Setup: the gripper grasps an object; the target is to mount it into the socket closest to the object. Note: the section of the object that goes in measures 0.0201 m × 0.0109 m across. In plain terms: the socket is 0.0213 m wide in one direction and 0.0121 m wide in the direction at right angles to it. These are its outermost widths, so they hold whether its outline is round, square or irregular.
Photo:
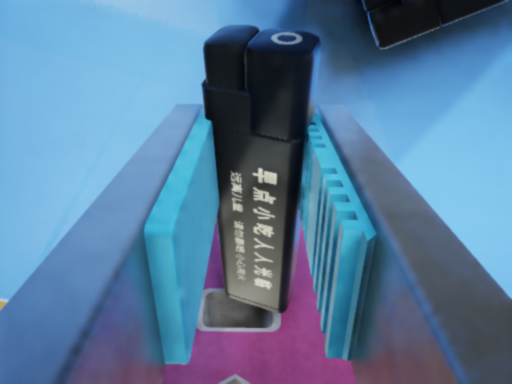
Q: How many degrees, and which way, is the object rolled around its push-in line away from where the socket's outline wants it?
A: 19° clockwise.
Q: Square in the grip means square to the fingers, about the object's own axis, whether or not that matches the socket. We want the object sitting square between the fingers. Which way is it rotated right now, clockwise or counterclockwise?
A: Right now it's rotated clockwise, by 19°.
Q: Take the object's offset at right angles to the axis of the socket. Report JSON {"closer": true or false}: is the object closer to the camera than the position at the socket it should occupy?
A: {"closer": false}
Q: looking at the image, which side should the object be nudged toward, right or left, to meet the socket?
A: left
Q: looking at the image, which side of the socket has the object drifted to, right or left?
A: right
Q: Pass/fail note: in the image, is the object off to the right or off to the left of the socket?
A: Off to the right
